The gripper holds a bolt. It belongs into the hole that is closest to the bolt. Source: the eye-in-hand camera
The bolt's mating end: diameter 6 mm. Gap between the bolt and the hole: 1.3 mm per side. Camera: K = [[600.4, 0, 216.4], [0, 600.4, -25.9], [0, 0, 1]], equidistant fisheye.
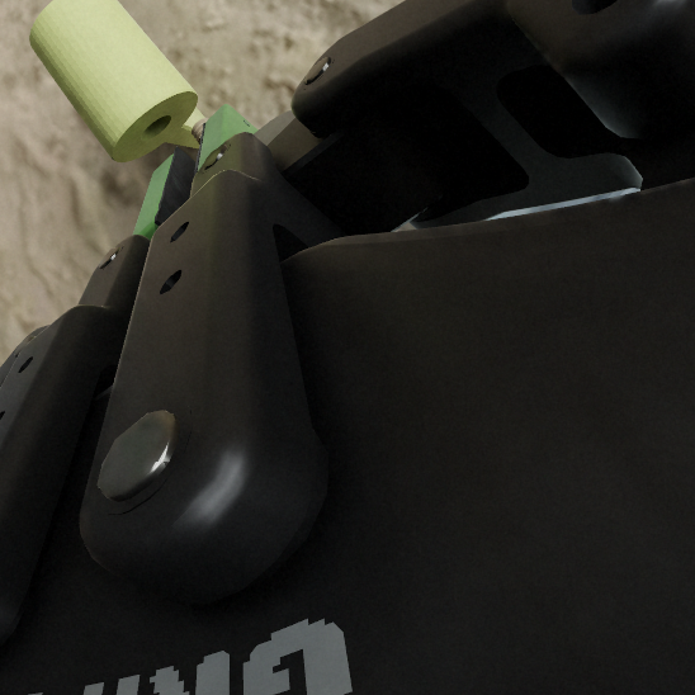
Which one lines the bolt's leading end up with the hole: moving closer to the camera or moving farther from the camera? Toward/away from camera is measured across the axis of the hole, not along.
Closer
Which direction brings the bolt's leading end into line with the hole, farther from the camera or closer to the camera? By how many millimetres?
2.8 mm closer
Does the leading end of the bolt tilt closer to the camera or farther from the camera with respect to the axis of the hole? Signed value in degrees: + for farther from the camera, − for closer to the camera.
11
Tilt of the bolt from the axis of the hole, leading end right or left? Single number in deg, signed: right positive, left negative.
4
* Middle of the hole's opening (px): (156,128)
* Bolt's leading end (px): (201,124)
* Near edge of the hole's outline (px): (151,123)
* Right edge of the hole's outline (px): (170,116)
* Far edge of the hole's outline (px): (160,132)
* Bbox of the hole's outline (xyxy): [140, 115, 171, 140]
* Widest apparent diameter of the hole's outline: 37 px
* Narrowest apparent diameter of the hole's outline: 12 px
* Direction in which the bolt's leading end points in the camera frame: [-0.54, -0.58, 0.61]
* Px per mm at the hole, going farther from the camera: 1.5
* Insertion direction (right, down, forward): [-0.63, -0.64, 0.44]
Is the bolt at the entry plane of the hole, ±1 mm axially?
No
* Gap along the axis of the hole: 5.4 mm
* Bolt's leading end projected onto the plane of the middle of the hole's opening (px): (186,108)
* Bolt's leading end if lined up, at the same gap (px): (170,145)
